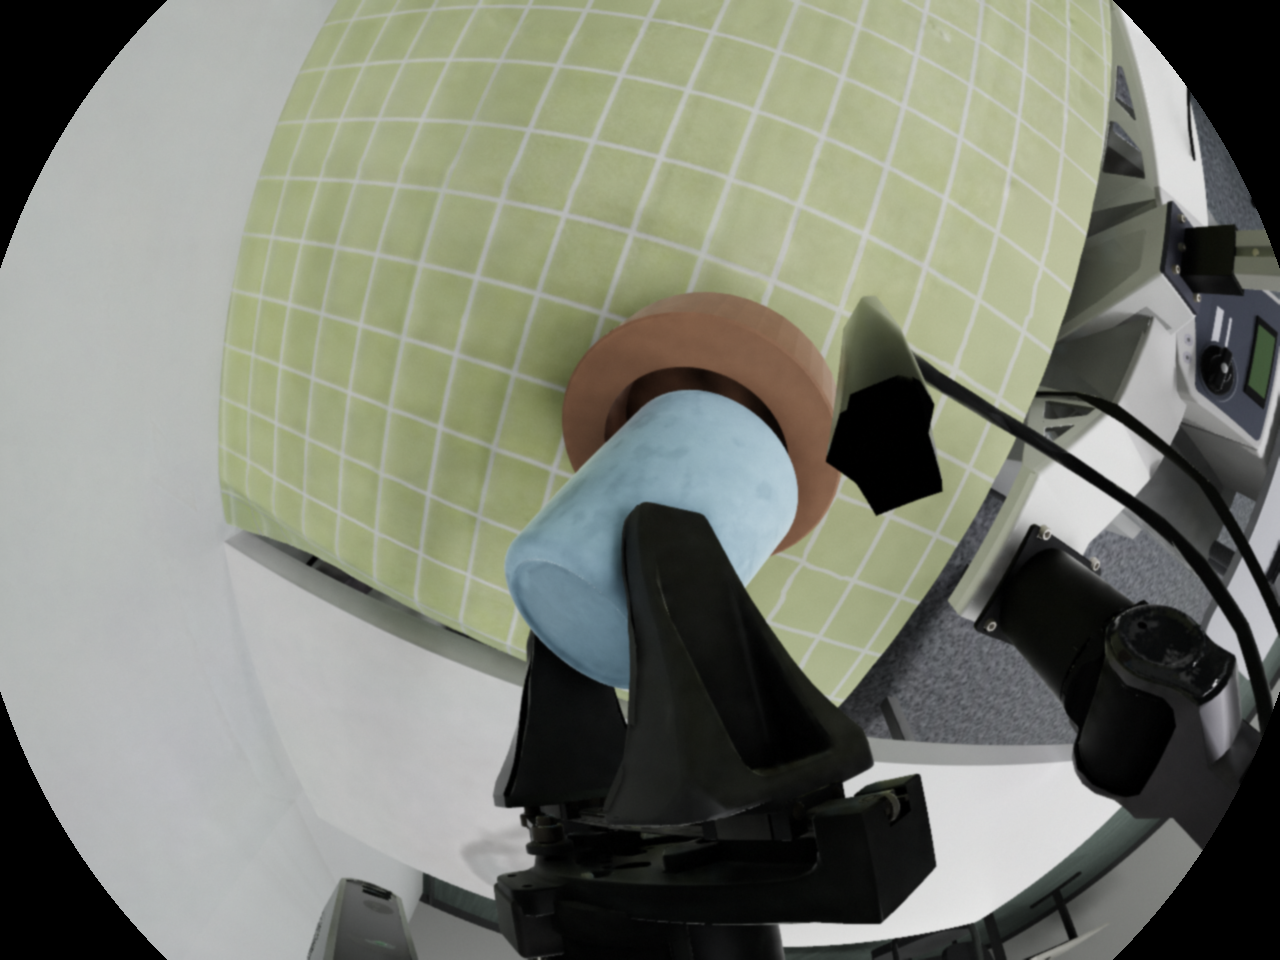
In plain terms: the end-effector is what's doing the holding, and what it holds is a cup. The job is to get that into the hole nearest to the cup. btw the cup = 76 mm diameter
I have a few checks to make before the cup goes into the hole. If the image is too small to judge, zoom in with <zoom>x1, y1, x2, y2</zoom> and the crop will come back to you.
<zoom>410, 250, 990, 830</zoom>
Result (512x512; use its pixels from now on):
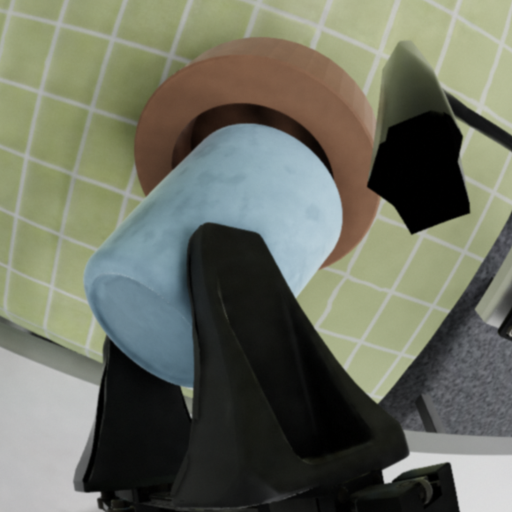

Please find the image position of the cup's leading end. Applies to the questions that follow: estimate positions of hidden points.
[260, 204]

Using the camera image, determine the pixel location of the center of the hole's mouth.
[249, 183]

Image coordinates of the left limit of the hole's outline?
[173, 148]

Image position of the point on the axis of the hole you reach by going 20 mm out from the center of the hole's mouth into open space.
[236, 208]

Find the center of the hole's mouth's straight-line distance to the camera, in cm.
18.7 cm

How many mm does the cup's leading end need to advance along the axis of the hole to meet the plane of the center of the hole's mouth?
8.1 mm

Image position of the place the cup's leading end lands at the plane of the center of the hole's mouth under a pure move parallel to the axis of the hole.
[264, 194]

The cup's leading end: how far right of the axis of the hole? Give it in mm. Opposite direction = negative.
+8.5

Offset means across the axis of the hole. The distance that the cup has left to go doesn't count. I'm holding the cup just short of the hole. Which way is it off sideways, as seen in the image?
Right.

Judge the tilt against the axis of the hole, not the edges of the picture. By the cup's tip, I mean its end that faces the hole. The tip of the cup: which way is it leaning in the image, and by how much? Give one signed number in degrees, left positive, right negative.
-11°

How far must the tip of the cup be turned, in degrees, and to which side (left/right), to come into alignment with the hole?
11 degrees, left

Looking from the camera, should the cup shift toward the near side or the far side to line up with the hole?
Near side

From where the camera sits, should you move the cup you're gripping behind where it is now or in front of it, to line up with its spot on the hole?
In front

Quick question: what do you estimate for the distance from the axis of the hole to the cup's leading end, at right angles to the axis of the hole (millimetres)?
8.7
